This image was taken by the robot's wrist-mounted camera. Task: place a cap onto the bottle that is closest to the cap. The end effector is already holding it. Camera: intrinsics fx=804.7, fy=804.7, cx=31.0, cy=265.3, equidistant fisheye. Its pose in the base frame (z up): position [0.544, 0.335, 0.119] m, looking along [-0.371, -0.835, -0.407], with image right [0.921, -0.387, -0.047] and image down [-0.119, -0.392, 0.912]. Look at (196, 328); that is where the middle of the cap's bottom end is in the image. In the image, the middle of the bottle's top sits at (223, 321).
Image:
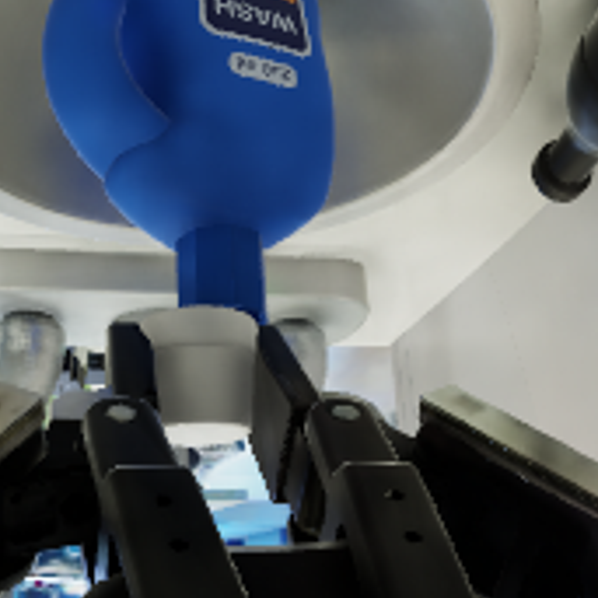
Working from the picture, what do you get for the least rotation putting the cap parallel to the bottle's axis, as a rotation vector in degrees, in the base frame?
[2, -1, 0]

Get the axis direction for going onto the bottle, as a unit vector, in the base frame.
[0.00, 0.00, -1.00]

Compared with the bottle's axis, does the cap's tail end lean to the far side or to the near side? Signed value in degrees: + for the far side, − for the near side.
-2

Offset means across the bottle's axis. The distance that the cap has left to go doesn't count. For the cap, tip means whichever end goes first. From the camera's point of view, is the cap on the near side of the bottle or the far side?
The near side.

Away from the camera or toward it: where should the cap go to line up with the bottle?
Away from it

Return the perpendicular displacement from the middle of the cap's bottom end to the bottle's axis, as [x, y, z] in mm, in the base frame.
[4.7, -6.7, 0.0]
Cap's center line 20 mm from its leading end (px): (199, 421)
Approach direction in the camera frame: [0.05, -0.91, 0.41]
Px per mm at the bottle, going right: 4.6
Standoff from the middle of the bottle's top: 3.4 mm
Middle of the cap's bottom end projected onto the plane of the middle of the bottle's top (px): (196, 313)
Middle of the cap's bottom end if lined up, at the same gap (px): (223, 336)
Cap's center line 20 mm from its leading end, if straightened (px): (198, 421)
